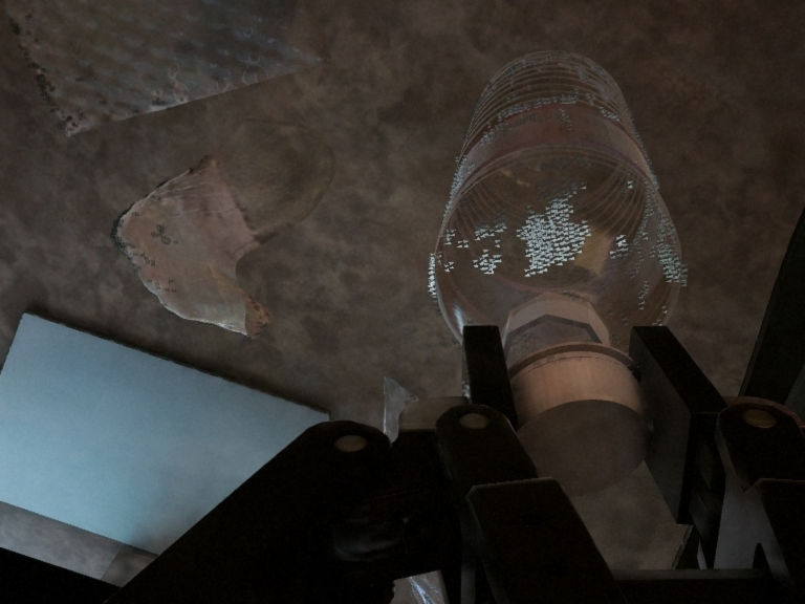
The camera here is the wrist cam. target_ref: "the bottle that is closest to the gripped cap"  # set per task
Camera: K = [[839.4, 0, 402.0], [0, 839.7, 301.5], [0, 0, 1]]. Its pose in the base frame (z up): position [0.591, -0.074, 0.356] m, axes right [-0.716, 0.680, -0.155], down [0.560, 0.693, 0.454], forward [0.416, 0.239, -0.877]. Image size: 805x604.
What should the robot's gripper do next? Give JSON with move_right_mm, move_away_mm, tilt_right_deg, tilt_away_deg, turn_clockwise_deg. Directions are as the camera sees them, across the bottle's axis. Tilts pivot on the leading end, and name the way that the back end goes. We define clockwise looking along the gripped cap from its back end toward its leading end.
{"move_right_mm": -2.4, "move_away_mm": 4.9, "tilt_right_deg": -11, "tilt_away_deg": -12, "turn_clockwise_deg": 0}
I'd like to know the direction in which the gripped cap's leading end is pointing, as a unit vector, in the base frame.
[0.02, -0.28, -0.96]
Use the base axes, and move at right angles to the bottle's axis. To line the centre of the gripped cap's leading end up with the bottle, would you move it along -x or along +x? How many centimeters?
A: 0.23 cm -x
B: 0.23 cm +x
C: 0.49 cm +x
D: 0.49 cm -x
C
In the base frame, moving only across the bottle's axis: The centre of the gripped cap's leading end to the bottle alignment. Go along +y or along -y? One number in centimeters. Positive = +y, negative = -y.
0.24
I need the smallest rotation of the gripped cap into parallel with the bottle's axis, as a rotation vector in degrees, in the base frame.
[16, 1, 0]
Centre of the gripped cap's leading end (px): (565, 398)
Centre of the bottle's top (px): (553, 363)
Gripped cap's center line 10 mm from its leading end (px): (577, 435)
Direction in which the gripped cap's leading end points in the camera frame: [-0.06, -0.62, 0.79]
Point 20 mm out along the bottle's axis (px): (553, 415)
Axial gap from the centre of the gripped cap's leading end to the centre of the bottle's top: 2.13 cm
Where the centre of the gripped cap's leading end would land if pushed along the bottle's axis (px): (564, 344)
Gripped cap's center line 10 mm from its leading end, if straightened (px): (566, 427)
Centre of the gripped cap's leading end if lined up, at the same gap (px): (553, 418)
